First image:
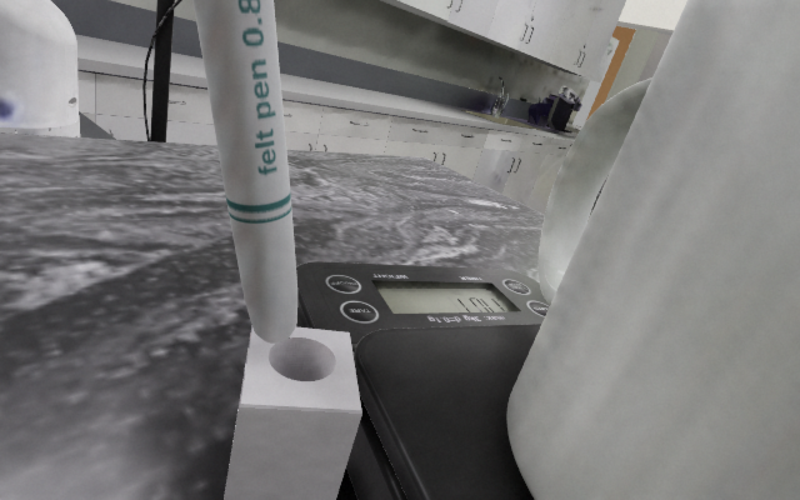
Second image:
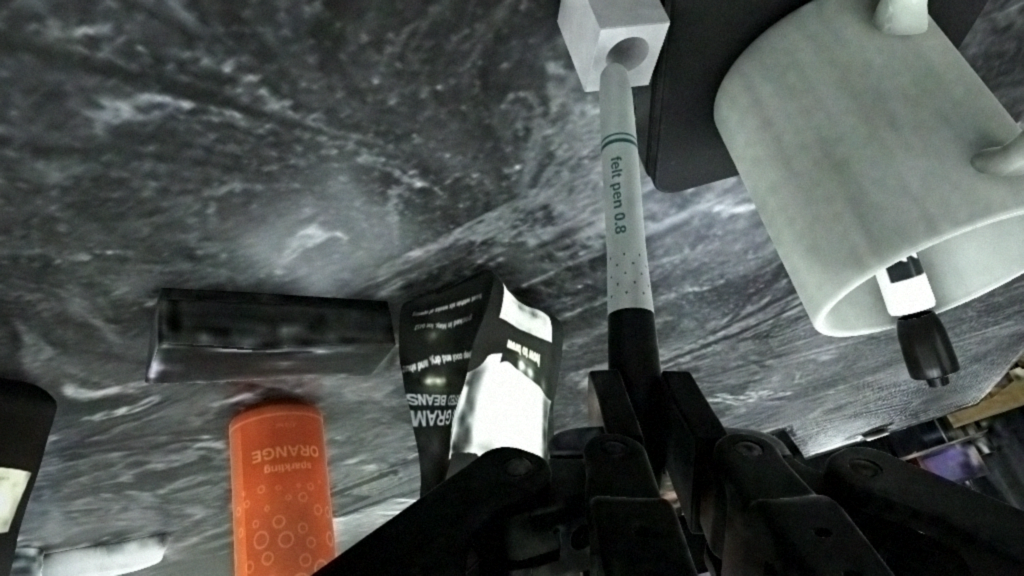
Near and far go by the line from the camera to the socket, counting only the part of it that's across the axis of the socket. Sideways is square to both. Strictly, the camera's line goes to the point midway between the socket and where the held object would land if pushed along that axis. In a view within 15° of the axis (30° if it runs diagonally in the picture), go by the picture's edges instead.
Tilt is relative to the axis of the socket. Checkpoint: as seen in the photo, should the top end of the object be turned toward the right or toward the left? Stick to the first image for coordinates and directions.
right

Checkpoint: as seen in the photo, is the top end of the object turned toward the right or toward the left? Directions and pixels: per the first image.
left

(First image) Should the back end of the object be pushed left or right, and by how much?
Right, 13°

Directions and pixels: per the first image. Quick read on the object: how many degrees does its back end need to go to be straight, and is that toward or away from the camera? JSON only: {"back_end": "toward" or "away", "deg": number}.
{"back_end": "away", "deg": 6}

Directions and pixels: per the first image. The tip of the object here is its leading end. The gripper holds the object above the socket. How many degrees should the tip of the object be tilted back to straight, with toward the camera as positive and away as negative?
+6°

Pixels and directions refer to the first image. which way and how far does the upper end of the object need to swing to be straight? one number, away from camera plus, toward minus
+6°

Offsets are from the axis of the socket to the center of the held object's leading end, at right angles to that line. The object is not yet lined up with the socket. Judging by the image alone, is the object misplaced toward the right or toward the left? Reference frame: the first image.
Toward the left

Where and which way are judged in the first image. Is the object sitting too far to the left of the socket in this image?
Yes

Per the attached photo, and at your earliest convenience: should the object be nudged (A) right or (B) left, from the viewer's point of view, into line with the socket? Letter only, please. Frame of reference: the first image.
A
